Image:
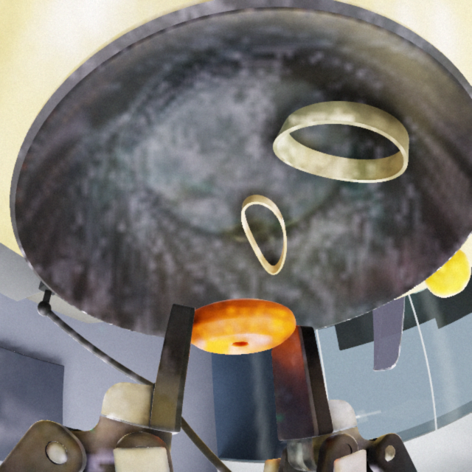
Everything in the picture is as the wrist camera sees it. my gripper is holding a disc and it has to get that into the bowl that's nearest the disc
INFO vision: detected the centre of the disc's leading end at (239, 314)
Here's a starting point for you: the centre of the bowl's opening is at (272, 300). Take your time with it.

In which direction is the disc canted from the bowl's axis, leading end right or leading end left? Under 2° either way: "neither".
neither

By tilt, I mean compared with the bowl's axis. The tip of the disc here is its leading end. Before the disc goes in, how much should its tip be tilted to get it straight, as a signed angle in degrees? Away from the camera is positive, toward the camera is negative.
-7.2°
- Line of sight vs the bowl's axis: 72.0°
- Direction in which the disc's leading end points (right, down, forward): [-0.05, -0.74, 0.67]
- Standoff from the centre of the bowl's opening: 4.1 mm
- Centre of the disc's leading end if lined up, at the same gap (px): (273, 311)
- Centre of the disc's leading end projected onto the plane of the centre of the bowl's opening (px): (238, 304)
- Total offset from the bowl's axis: 12.5 mm
